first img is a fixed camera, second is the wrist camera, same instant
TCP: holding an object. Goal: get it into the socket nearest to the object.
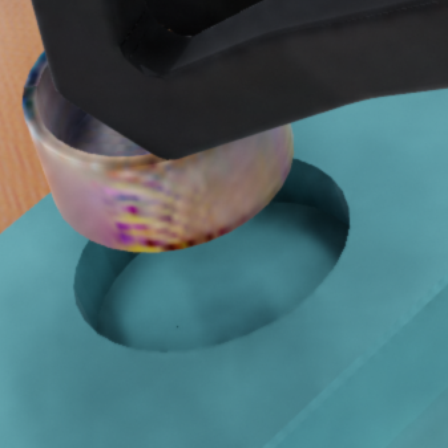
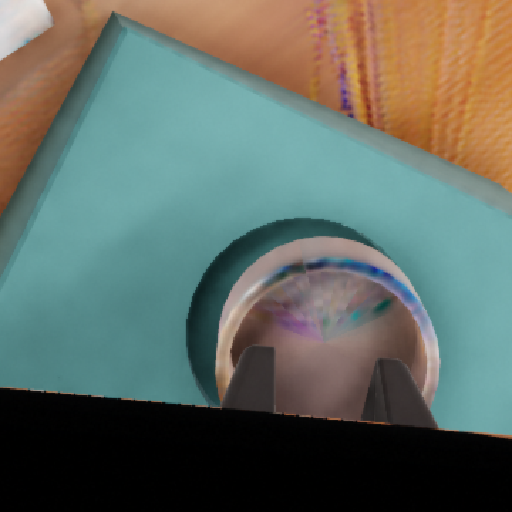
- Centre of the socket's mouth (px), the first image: (208,248)
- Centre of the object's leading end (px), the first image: (171,161)
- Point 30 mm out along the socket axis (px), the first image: (117,35)
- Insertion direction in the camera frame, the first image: [0.37, 0.76, 0.54]
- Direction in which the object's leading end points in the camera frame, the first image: [0.27, 0.71, 0.66]
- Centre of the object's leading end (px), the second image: (323,338)
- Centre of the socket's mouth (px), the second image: (303,334)
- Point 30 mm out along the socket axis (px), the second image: (330,368)
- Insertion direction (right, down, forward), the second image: [-0.16, -0.02, 0.99]
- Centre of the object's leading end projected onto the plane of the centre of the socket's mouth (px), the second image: (313,326)
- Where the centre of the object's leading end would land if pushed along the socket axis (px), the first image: (204,239)
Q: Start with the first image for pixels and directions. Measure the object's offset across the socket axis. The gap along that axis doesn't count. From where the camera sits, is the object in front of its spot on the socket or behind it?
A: behind
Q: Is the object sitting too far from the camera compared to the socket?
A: Yes
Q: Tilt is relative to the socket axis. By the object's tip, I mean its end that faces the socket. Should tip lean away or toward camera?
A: toward
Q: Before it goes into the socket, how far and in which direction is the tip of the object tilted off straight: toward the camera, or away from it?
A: 8° away from the camera
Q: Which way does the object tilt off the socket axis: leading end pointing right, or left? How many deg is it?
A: Left, 5 degrees
